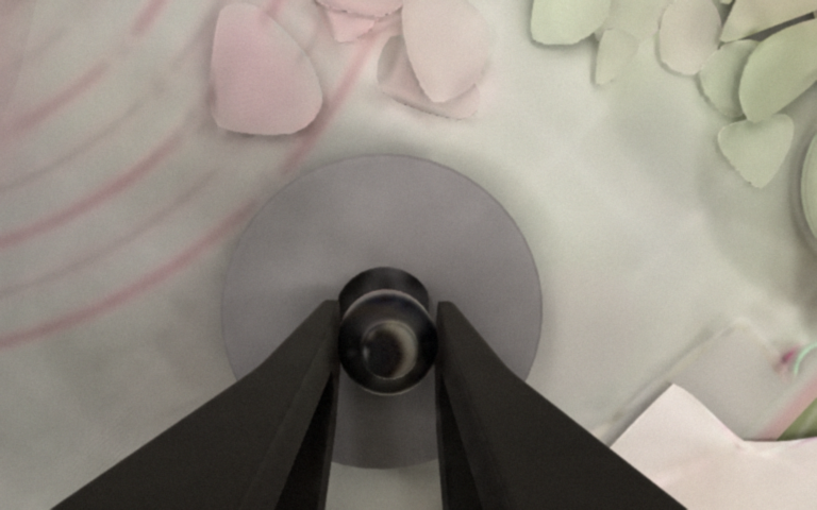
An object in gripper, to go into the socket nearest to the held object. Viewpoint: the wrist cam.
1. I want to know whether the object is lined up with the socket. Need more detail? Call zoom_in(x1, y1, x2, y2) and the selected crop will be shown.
zoom_in(250, 200, 530, 480)
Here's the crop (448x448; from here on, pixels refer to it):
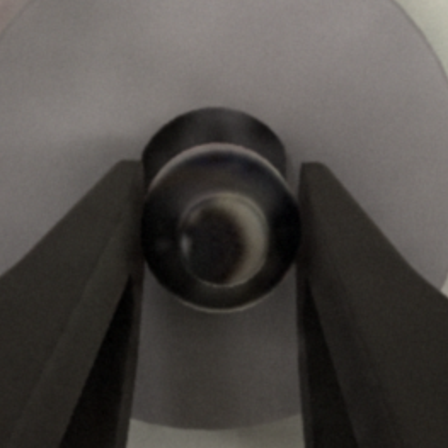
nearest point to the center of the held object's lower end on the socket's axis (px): [215, 192]
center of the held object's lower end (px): [218, 218]
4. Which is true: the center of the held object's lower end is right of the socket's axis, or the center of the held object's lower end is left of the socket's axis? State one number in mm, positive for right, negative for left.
0
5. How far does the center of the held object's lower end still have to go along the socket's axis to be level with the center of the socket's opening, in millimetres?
Can't tell exactly when looking along the axis: roughly 0 to 7 mm. A side view would help.
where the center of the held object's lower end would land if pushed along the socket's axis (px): [218, 211]
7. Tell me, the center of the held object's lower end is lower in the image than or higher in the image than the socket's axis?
lower
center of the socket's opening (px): [215, 186]
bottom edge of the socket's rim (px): [215, 264]
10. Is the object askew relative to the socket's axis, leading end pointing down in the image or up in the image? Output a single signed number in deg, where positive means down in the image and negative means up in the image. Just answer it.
10
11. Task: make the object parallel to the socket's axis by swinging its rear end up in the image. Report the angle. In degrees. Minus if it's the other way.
-10
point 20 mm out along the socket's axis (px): [217, 222]
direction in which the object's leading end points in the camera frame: [-0.06, 0.07, 1.00]
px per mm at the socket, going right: 7.1
